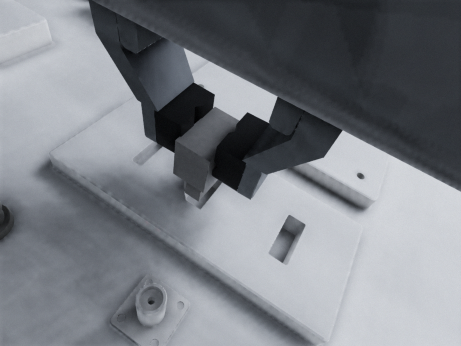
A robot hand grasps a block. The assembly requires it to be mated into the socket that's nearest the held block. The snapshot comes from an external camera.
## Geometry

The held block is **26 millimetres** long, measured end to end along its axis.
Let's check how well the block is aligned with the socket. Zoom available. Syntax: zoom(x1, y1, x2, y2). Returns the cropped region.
zoom(150, 110, 280, 240)
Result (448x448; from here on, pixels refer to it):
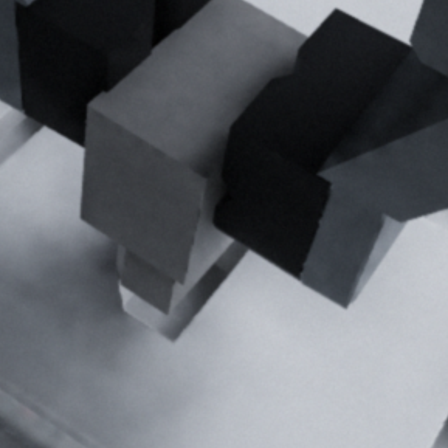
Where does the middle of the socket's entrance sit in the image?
(184, 261)
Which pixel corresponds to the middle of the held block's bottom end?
(181, 245)
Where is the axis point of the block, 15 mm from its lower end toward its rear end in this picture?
(199, 155)
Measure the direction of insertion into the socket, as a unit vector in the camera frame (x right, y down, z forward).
[-0.21, 0.60, 0.77]
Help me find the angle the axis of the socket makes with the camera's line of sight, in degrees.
35.5
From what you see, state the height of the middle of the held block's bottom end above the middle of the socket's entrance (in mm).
4.6
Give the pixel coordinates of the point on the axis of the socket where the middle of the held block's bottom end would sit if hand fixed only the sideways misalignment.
(190, 237)
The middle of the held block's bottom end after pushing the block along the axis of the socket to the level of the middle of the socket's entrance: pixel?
(176, 269)
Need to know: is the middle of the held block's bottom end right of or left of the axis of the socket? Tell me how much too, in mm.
0.7 mm left
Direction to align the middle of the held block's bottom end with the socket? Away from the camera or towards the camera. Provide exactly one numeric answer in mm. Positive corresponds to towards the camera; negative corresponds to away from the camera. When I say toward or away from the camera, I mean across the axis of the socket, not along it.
-1.3
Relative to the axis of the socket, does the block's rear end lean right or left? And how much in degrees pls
0.8° left
